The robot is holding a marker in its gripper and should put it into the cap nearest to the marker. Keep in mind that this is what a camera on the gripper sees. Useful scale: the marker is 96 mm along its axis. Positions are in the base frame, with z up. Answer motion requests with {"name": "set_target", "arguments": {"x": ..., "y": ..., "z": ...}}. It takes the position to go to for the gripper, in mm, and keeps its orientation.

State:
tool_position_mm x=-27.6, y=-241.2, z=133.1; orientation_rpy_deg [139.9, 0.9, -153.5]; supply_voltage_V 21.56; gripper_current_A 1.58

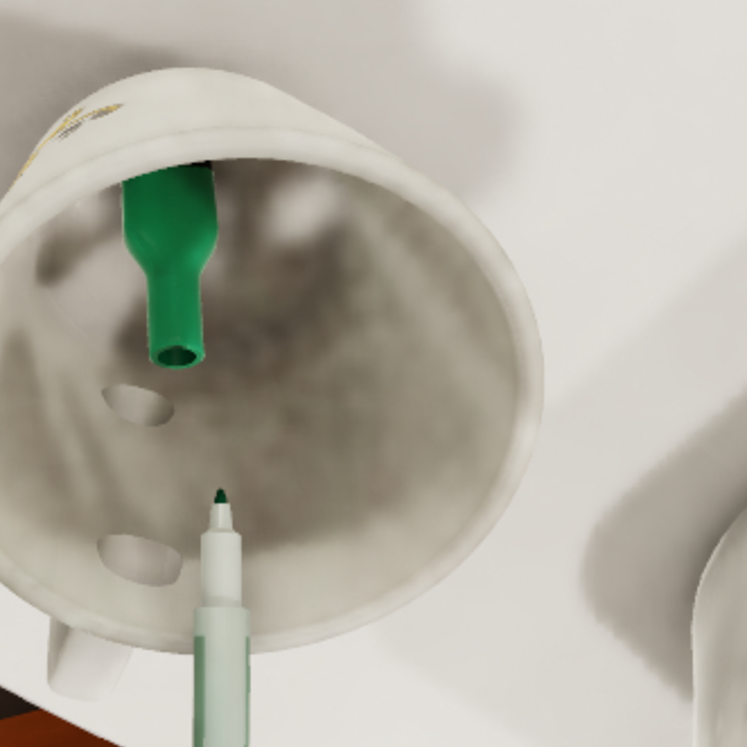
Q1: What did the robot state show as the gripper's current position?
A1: x=-27.6, y=-241.2, z=133.1
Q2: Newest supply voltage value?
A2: 21.56 V
